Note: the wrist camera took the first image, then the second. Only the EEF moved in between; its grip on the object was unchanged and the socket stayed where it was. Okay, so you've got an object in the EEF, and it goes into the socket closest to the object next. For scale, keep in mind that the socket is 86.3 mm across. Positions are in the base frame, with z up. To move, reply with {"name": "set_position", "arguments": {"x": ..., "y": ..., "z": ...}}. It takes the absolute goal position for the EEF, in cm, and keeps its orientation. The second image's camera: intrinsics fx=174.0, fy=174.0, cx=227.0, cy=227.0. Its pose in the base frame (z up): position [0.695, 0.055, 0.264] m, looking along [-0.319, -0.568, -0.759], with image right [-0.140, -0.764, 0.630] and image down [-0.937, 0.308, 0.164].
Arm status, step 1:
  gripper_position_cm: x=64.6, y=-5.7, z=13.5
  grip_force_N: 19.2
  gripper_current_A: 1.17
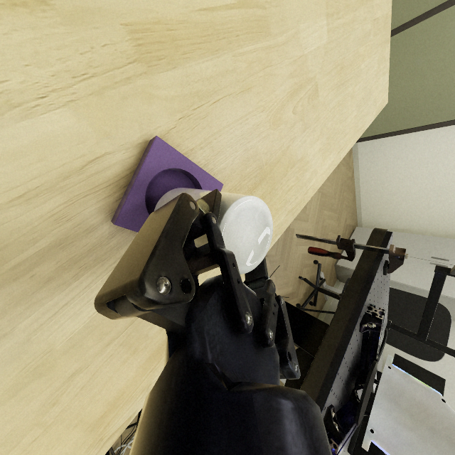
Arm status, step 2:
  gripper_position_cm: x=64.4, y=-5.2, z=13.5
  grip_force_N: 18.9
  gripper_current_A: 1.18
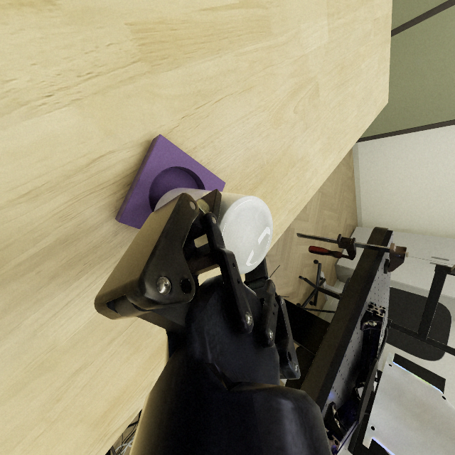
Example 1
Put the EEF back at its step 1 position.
{"name": "set_position", "arguments": {"x": 64.6, "y": -5.7, "z": 13.5}}
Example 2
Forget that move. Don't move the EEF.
{"name": "set_position", "arguments": {"x": 64.4, "y": -5.2, "z": 13.5}}
